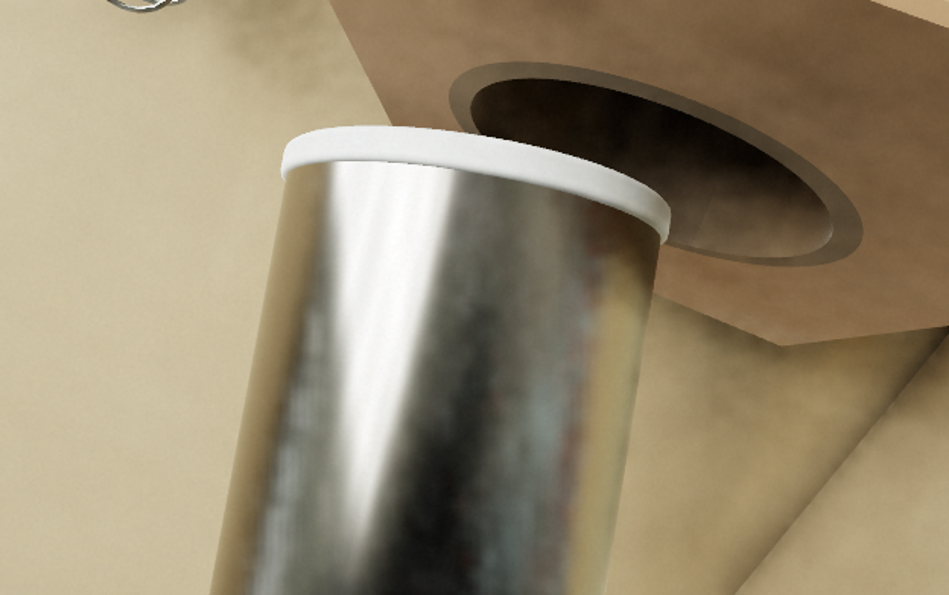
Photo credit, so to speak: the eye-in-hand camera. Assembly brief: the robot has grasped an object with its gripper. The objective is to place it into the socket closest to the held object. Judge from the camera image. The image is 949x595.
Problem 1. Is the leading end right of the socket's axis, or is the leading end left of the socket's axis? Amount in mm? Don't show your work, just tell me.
Left, 12.9 mm

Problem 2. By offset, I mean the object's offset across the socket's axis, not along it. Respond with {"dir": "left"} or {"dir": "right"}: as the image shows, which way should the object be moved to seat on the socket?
{"dir": "right"}

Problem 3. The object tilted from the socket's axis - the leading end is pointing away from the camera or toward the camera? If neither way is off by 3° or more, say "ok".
ok

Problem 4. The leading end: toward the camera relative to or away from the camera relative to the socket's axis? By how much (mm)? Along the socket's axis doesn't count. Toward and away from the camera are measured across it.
Toward, 4.4 mm

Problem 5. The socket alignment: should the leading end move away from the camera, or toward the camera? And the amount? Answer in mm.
Away, 4.4 mm

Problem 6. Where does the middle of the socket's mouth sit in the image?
(637,180)

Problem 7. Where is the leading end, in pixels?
(477,190)

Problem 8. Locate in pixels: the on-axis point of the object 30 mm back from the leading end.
(419,536)

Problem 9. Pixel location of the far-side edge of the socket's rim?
(605,218)

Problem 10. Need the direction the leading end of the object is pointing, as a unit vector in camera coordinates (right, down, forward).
[0.16, -0.98, 0.06]

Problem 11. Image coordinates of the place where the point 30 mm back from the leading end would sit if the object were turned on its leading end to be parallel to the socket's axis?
(334,512)

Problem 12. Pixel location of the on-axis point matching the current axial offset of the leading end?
(605,256)

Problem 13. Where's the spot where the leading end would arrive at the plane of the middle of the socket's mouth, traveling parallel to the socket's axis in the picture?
(513,110)
